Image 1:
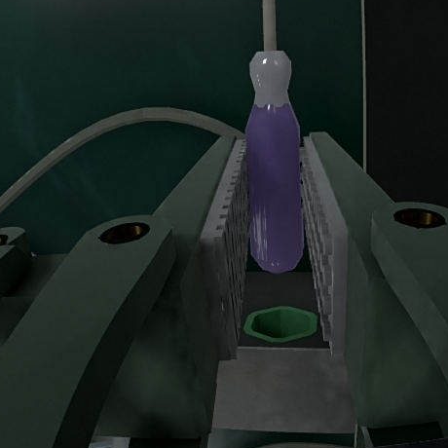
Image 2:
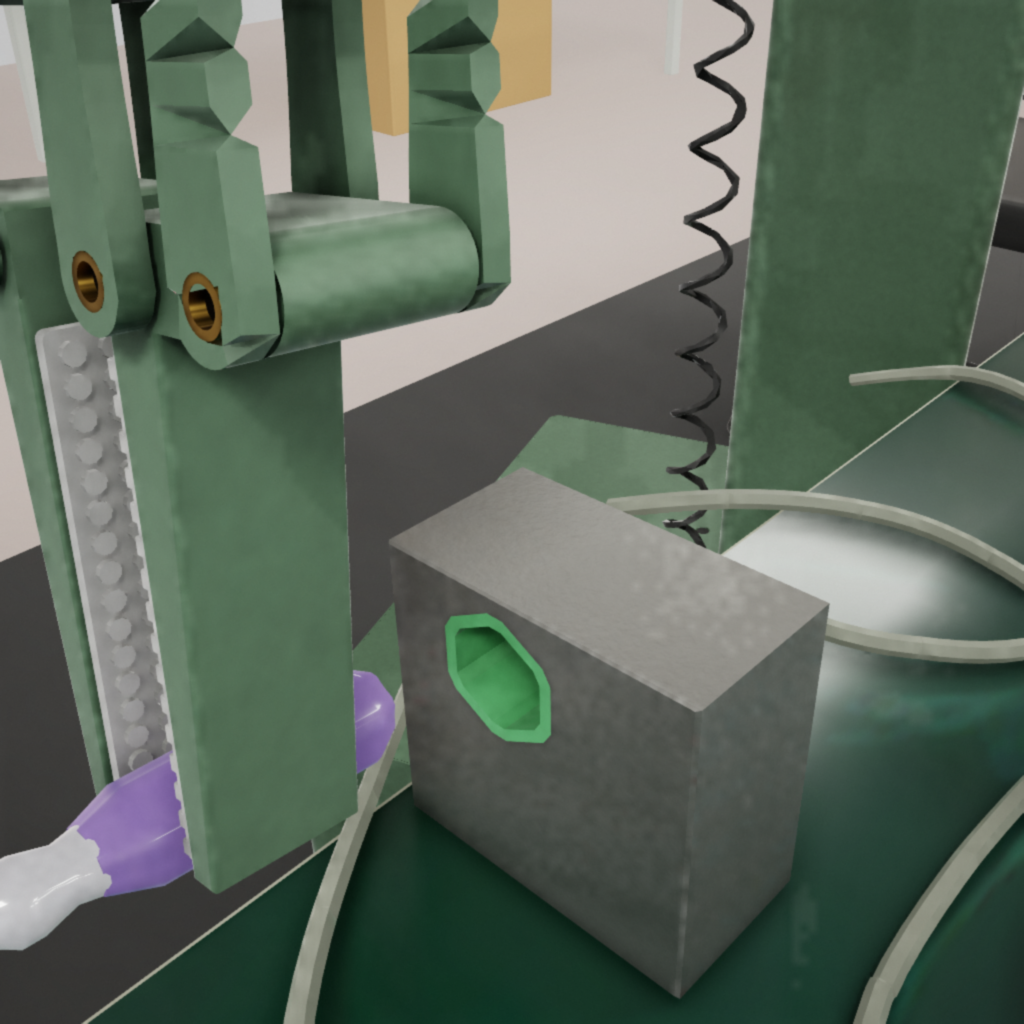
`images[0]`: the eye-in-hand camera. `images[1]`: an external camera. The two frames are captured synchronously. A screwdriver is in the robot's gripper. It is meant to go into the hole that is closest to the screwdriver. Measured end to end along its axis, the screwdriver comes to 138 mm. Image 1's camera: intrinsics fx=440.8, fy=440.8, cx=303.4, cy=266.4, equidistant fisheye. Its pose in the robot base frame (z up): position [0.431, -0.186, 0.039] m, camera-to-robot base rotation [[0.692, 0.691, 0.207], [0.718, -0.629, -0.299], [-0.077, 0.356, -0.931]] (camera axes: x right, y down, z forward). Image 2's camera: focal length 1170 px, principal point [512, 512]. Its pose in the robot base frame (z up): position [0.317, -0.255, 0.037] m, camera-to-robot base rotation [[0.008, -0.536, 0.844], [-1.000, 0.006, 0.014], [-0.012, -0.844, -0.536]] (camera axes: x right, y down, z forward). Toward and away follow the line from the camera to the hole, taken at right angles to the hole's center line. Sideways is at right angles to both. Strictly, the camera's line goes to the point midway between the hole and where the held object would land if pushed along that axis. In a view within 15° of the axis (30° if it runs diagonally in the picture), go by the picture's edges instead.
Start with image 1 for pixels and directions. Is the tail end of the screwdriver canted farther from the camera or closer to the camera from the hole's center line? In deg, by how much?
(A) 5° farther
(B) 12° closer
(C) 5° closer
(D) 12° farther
C
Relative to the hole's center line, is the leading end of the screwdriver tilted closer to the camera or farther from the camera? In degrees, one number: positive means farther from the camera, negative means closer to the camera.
5
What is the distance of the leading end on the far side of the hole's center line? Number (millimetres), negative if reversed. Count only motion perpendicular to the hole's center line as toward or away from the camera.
-10.5
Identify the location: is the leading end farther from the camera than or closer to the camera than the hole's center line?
closer
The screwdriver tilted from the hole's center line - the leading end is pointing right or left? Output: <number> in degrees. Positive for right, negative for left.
1
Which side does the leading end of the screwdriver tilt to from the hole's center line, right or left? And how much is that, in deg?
right, 1°
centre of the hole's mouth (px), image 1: [280, 322]
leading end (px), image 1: [278, 265]
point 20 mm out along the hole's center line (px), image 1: [278, 268]
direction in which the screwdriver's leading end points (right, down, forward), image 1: [0.02, 0.90, 0.43]
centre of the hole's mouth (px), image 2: [496, 679]
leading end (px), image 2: [374, 701]
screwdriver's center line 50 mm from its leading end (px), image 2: [71, 870]
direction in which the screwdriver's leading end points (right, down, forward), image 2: [0.69, -0.32, 0.65]
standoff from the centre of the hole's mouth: 25.2 mm
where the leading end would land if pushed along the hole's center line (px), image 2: [489, 627]
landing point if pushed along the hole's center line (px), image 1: [281, 338]
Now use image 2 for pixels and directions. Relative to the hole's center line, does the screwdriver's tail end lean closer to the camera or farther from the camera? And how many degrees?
closer, 4°
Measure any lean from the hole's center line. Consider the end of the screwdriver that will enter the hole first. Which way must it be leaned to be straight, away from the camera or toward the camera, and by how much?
Toward the camera, 4°
